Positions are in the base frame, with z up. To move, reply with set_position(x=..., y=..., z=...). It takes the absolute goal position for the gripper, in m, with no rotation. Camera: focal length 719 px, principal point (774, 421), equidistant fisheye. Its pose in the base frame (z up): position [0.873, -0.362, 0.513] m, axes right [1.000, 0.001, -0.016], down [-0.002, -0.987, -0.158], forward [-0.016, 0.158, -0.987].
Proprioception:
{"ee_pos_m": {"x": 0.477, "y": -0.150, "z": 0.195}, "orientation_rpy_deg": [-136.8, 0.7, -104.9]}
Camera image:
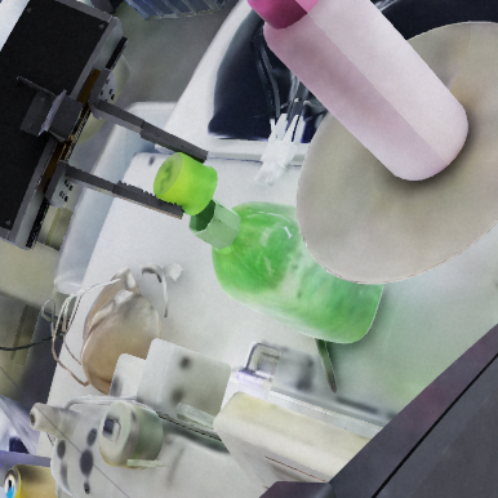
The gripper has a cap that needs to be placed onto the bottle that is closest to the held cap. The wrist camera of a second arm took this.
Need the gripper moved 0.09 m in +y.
set_position(x=0.477, y=-0.060, z=0.195)
